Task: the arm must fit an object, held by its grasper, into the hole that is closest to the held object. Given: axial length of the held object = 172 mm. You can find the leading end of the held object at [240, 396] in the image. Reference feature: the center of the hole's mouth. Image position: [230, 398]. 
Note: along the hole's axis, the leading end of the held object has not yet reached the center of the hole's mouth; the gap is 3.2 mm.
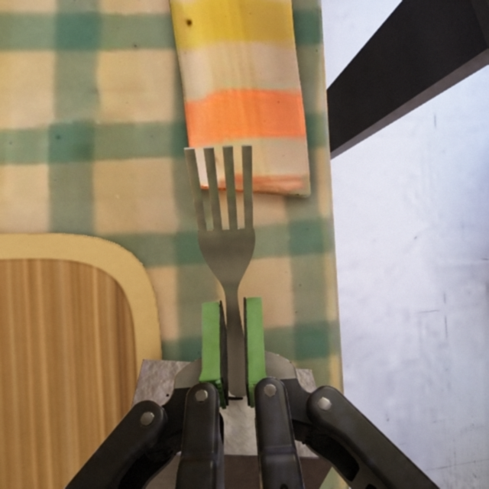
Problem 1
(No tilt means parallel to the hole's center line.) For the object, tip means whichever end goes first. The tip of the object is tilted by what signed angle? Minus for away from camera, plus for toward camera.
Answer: -13°
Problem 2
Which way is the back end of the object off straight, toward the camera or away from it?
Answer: Toward the camera, by 13°.
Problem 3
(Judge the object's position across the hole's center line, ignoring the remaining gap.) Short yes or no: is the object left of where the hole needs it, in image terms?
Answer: No
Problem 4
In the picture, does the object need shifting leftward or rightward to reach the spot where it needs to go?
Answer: It needs shifting leftward.
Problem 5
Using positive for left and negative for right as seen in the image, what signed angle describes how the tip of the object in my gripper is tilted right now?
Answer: -9°
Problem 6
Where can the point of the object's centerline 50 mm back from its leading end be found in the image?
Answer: [237, 355]
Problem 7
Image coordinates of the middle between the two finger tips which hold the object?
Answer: [233, 317]
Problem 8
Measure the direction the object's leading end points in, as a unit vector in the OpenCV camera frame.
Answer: [0.03, 0.76, 0.65]
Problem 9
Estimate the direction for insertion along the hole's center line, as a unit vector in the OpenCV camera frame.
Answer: [-0.17, 0.85, 0.50]
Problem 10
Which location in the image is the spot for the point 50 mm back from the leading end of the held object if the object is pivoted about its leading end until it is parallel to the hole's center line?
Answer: [254, 342]
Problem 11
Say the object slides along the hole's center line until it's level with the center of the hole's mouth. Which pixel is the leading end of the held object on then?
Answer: [240, 399]
